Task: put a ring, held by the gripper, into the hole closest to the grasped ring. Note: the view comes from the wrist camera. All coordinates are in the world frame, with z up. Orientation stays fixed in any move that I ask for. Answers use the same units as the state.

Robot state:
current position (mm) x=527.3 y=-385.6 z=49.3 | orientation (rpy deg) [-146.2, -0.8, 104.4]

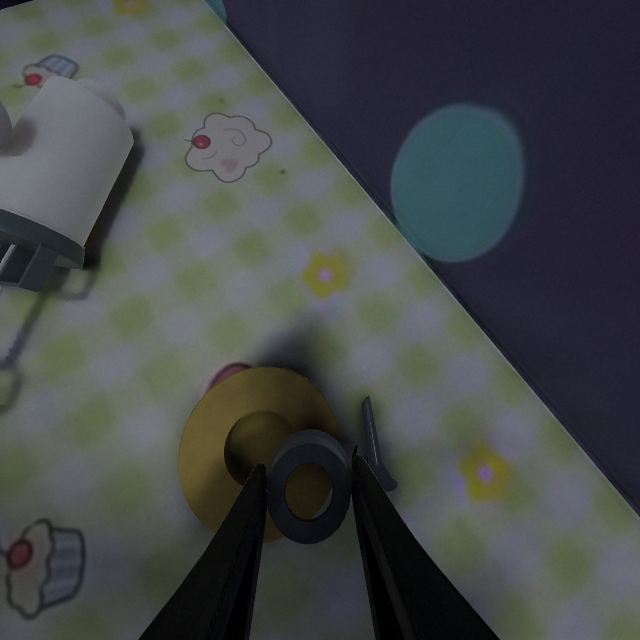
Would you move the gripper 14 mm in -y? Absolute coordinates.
x=527.3 y=-399.6 z=49.3
